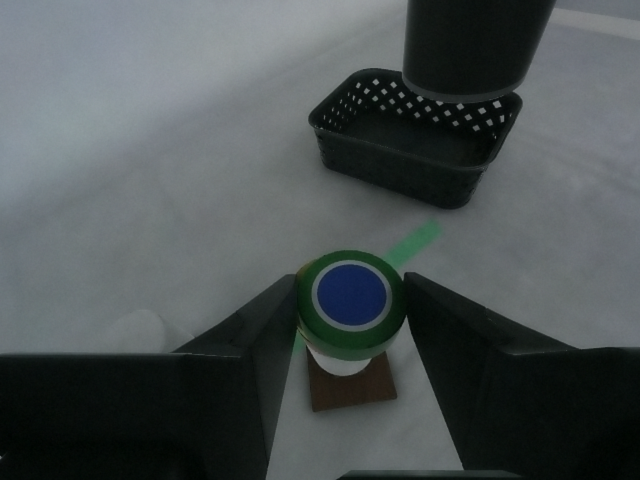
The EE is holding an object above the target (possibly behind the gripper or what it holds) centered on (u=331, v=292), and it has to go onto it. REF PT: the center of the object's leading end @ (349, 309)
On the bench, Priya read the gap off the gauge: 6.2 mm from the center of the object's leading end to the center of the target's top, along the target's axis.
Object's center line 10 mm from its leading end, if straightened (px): (348, 298)
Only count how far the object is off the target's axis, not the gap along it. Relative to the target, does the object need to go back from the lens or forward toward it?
Back from the lens, 11.3 mm.
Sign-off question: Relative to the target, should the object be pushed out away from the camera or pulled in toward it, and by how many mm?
Out away from the camera, 11.3 mm
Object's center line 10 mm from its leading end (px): (351, 296)
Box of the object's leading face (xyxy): [298, 266, 401, 361]
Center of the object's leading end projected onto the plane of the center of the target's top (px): (350, 315)
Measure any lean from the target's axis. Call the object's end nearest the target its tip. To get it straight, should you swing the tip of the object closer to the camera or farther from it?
farther
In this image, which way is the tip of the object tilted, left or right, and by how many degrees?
Left, 7 degrees
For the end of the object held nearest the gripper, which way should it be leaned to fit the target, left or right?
left
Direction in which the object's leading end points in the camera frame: [0.03, 0.64, 0.77]
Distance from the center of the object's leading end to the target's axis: 12.9 mm
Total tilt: 7°
